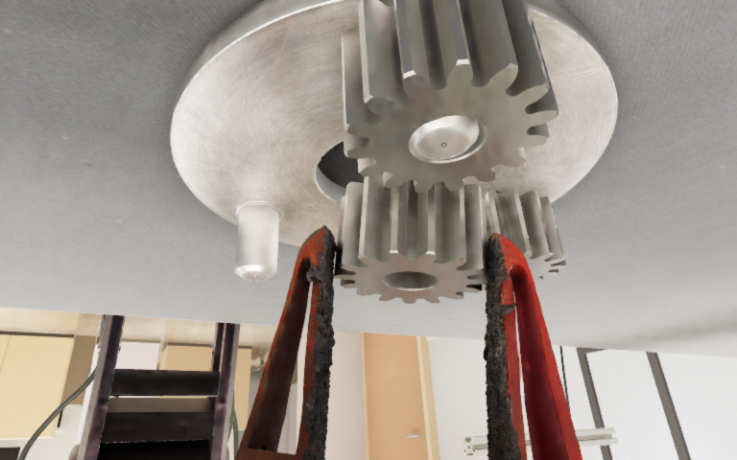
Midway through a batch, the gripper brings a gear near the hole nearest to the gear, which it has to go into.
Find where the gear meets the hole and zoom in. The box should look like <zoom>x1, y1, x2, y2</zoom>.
<zoom>190, 0, 590, 400</zoom>
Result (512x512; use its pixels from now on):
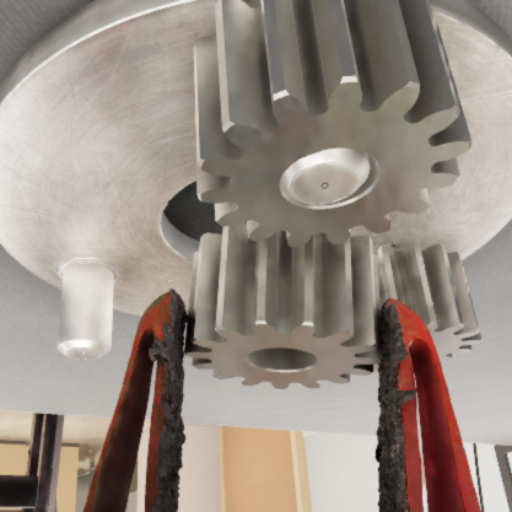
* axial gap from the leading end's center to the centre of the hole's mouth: 15.6 mm
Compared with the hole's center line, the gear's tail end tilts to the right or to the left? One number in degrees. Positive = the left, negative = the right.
6
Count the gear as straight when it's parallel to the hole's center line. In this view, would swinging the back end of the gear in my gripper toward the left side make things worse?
Yes
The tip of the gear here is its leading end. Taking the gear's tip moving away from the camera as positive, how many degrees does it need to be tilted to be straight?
-2°
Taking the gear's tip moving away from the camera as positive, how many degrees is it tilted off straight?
2°
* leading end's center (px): [284, 259]
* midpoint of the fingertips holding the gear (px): [282, 309]
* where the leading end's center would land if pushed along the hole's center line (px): [278, 204]
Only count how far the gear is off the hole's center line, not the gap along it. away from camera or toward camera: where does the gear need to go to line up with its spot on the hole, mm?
away from camera, 9.2 mm
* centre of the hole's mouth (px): [257, 226]
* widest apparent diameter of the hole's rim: 194 px
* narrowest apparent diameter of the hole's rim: 103 px
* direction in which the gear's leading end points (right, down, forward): [0.06, -0.90, 0.43]
